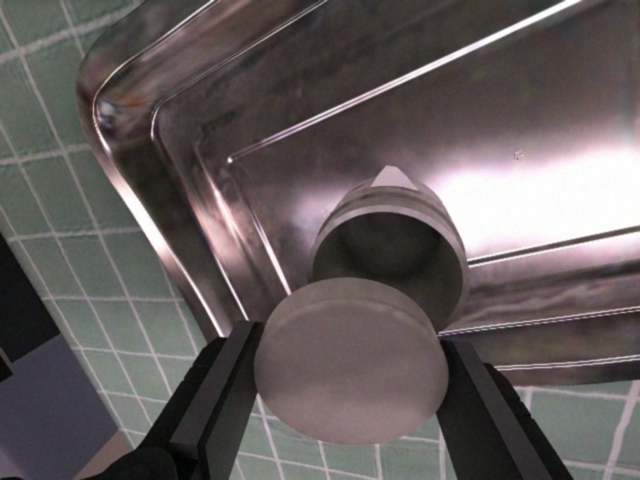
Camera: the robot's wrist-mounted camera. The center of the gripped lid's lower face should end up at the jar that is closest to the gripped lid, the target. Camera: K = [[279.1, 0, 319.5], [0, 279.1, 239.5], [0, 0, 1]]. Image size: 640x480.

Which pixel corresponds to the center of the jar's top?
(382,282)
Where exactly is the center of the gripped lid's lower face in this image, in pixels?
(347,352)
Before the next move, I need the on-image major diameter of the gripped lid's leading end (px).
174
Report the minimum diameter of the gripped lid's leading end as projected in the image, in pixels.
134
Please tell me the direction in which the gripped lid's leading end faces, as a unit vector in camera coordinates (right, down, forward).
[0.08, -0.37, 0.92]
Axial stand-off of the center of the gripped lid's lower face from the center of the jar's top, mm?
5.7 mm
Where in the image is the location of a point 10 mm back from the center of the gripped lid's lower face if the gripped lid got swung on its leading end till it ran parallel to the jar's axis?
(341,378)
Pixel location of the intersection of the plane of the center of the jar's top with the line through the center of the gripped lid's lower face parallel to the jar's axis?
(350,339)
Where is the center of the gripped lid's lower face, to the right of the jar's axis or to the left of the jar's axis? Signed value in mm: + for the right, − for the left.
-6.4
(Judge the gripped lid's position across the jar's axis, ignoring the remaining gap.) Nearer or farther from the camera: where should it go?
nearer
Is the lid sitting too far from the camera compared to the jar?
Yes
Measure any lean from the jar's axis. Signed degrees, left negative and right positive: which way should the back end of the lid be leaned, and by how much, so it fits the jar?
-10°
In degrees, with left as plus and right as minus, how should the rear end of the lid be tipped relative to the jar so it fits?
+10°
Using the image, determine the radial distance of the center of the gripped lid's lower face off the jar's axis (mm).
24.5
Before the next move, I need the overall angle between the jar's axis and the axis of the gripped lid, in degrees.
10
